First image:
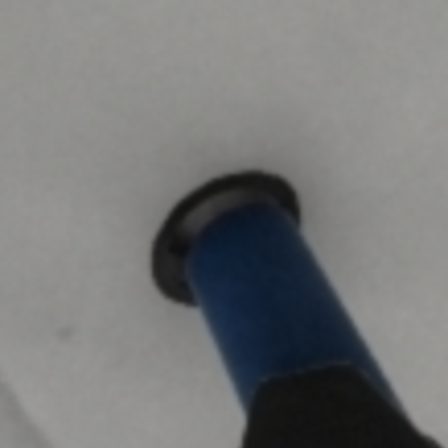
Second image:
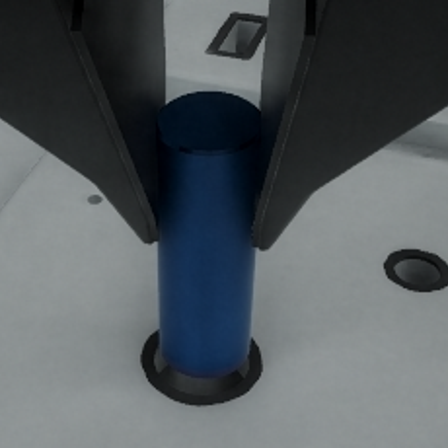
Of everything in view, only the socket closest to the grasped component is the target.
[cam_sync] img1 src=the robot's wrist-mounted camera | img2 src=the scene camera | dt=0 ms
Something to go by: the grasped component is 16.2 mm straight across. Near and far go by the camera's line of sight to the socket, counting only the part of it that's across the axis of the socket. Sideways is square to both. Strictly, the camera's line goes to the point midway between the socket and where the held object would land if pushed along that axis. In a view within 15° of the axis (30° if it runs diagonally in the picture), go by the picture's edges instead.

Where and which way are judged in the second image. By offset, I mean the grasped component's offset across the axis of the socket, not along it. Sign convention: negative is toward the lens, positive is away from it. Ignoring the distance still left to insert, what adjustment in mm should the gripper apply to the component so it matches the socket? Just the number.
-0.9
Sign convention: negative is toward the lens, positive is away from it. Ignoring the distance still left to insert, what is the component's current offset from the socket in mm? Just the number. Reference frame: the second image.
0.9
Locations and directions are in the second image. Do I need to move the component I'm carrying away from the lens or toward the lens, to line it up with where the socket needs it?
I need to move it toward the lens.
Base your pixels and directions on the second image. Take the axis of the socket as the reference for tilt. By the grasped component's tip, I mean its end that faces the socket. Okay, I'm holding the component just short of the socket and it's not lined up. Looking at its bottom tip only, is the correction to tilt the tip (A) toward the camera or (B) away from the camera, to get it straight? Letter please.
A
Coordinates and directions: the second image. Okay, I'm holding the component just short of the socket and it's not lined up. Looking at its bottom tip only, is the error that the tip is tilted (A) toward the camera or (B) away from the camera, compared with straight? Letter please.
B
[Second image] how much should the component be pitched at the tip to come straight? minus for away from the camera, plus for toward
+3°
